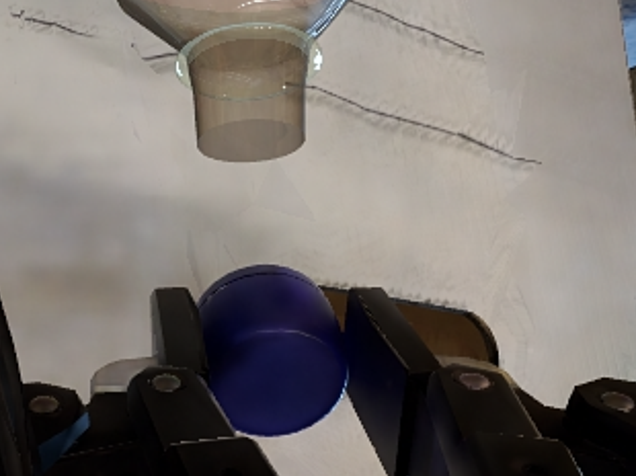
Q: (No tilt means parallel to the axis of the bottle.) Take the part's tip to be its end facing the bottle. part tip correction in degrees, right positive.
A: 6.7

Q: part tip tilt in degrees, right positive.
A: -6.7

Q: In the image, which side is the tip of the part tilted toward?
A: Left

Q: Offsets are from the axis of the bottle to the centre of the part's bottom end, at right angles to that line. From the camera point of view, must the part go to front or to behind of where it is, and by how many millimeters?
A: To front, 10.9 mm

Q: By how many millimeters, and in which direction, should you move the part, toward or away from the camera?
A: 10.9 mm toward the camera

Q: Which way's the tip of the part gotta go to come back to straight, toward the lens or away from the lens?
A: Toward

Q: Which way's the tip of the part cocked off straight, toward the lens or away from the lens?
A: Away
